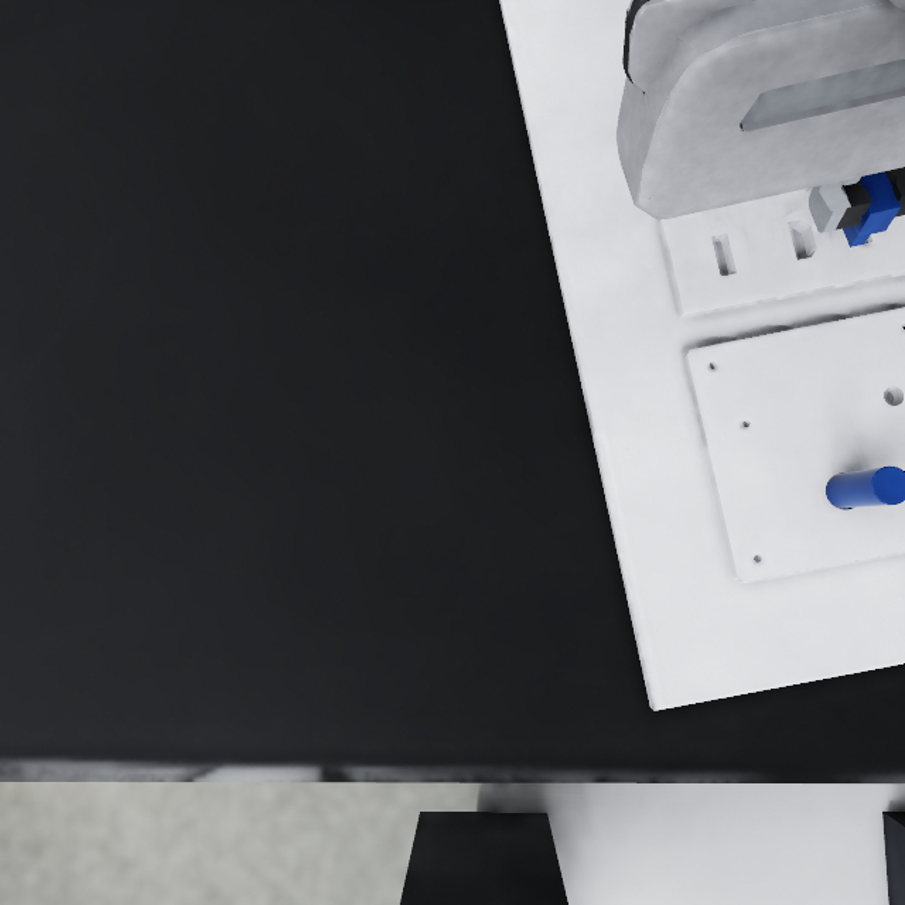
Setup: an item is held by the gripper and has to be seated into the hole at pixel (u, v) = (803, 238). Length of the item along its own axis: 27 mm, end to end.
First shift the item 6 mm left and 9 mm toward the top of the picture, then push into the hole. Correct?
No. Tilt the item's tail end 6° right and 13° toward the bottom of the picture, pivoting on its lower end. Then make that move, and guide it straight in.
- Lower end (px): [853, 228]
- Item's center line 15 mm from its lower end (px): [865, 206]
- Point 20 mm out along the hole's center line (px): [822, 222]
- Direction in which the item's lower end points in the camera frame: [0.14, 0.32, 0.94]
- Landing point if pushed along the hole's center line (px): [817, 257]
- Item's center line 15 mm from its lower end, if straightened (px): [870, 214]
